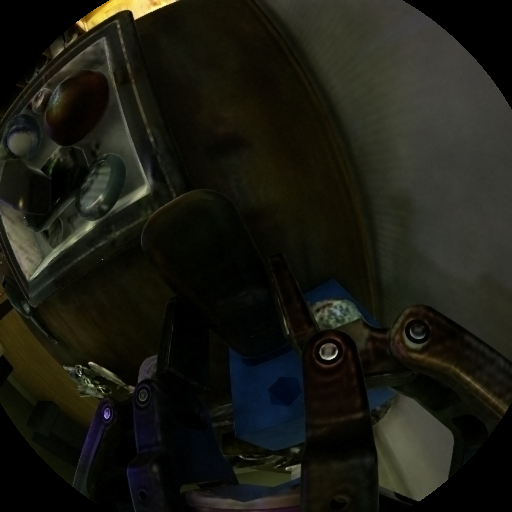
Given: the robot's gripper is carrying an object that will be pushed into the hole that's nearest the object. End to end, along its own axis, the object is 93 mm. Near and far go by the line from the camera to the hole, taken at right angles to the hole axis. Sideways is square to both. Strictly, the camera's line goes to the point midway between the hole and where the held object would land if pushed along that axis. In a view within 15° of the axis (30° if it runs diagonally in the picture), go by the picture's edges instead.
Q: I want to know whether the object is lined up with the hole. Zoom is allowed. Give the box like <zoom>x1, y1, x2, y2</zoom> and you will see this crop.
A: <zoom>110, 150, 400, 440</zoom>
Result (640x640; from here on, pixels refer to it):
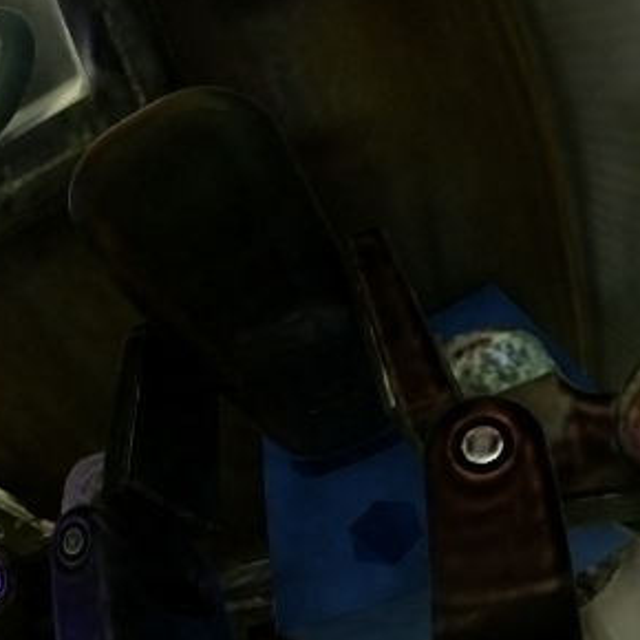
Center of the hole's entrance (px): (356, 435)
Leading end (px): (355, 433)
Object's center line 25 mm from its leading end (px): (318, 387)
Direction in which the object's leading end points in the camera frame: [0.38, 0.73, 0.56]
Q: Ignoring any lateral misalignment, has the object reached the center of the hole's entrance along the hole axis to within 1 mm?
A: Yes
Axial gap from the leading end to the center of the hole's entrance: 1 mm
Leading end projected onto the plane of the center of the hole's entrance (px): (356, 435)
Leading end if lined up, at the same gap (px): (355, 433)
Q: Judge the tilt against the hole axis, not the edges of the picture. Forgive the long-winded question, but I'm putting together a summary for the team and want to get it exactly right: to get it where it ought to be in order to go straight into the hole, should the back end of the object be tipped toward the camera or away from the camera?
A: Away
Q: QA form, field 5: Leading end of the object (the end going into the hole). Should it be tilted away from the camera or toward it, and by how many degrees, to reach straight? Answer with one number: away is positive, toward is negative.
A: -12°
